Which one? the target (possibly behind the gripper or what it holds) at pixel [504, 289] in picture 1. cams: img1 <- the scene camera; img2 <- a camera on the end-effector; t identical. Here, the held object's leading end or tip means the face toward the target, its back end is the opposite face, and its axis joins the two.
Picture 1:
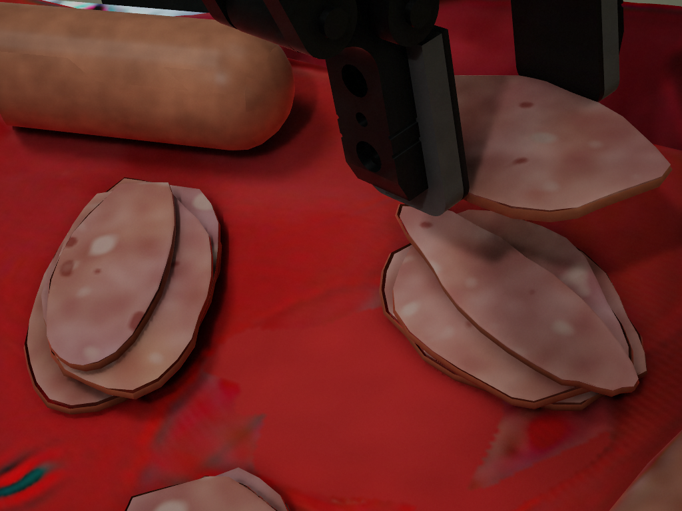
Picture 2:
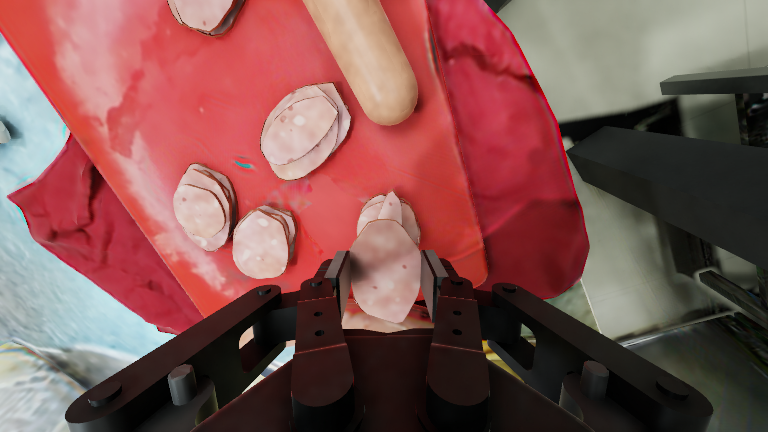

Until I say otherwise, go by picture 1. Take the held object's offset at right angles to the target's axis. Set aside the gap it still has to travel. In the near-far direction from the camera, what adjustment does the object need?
Move it nearer the camera.
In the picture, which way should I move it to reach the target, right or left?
left
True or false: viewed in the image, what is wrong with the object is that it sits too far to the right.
True
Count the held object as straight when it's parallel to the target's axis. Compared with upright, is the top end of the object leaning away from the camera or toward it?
away
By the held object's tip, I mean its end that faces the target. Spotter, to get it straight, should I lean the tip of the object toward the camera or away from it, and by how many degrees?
Away from the camera, 10°
